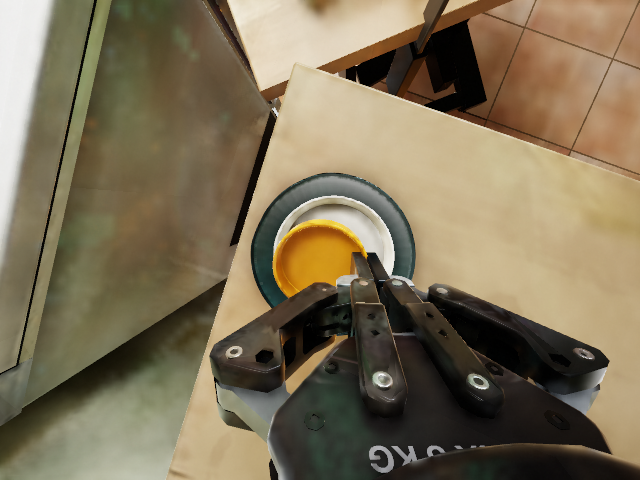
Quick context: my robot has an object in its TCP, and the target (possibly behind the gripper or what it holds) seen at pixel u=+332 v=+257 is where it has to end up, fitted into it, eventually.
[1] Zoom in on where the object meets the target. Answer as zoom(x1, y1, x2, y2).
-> zoom(210, 140, 470, 400)
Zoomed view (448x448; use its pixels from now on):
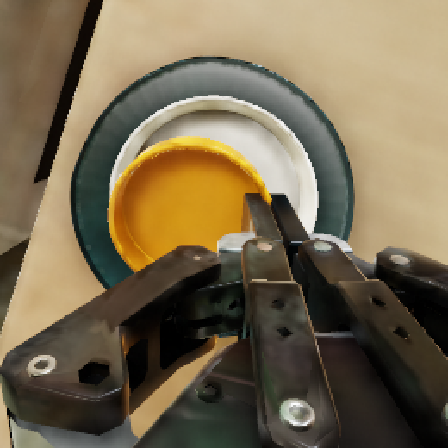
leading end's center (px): (192, 209)
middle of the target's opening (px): (211, 201)
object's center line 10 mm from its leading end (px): (190, 220)
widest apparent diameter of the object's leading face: 153 px
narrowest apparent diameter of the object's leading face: 139 px
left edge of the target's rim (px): (113, 200)
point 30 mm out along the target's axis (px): (210, 215)
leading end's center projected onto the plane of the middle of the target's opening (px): (195, 194)

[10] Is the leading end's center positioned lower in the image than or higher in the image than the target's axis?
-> higher

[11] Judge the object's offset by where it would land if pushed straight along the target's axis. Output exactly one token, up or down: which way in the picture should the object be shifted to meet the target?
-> down

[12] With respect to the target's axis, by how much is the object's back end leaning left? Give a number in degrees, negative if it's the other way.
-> 1.8

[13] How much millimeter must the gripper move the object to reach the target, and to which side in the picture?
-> 7 mm to the right

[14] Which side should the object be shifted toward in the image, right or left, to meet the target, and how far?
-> Right, 7 mm

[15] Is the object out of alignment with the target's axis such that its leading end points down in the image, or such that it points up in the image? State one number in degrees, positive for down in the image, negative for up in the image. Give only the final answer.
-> -12.5

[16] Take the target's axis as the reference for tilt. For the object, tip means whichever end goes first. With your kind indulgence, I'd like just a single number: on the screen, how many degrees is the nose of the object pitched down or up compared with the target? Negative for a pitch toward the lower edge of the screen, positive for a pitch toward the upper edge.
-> +12.5°
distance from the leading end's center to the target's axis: 0.008 m
